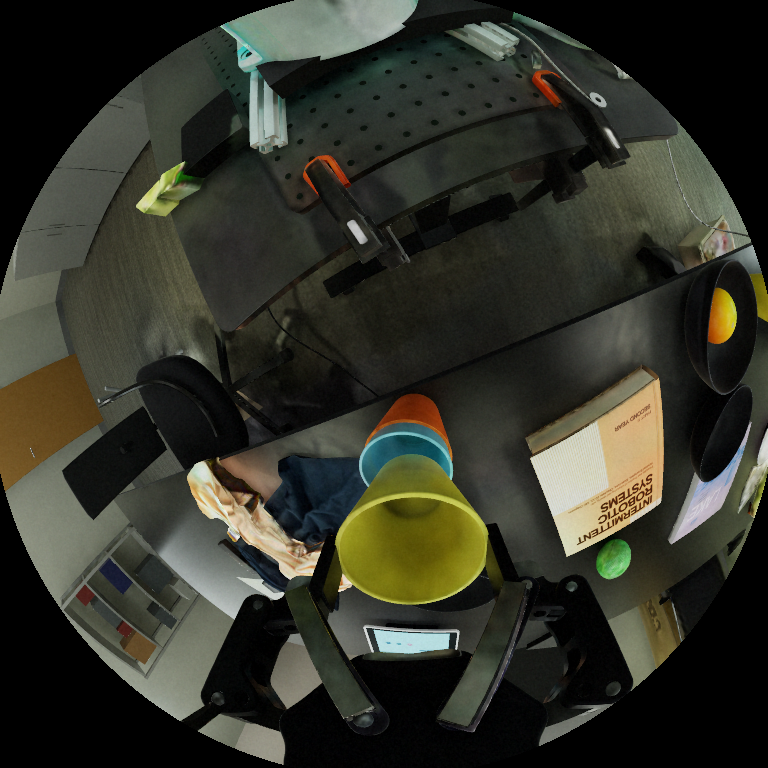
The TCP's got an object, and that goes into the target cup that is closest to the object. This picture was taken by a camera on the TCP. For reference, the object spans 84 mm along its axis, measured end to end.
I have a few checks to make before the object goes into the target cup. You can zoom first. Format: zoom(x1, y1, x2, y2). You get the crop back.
zoom(340, 370, 600, 630)
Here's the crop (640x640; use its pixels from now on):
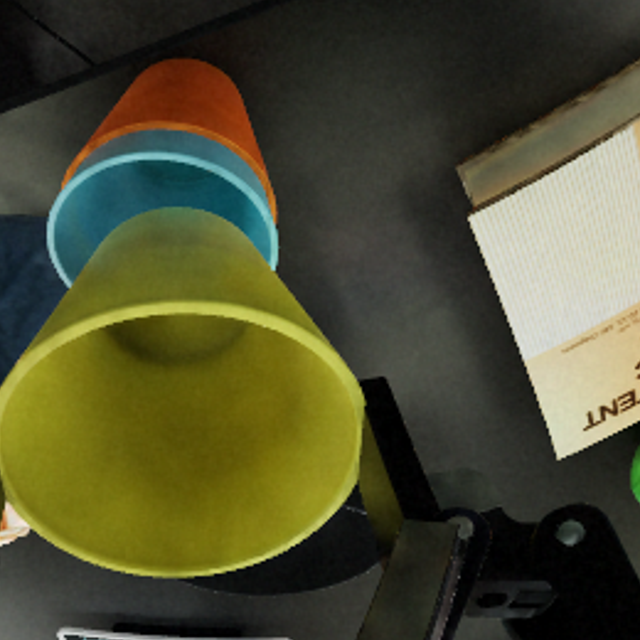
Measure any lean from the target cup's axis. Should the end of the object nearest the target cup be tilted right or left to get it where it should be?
right
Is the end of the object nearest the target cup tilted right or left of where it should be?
left
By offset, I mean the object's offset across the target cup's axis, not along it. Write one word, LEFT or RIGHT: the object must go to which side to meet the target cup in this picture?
LEFT
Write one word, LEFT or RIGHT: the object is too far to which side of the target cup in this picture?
RIGHT
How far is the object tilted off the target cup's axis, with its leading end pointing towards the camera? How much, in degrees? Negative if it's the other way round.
-16
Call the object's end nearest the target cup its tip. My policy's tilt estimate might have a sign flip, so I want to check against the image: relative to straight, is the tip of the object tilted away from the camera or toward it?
The tip is tilted away from the camera.
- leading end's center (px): (175, 287)
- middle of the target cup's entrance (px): (160, 252)
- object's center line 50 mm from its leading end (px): (177, 375)
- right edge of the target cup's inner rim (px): (269, 266)
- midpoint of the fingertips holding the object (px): (177, 403)
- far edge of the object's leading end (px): (164, 359)
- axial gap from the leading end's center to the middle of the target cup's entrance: 1.73 cm
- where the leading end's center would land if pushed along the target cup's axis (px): (180, 252)
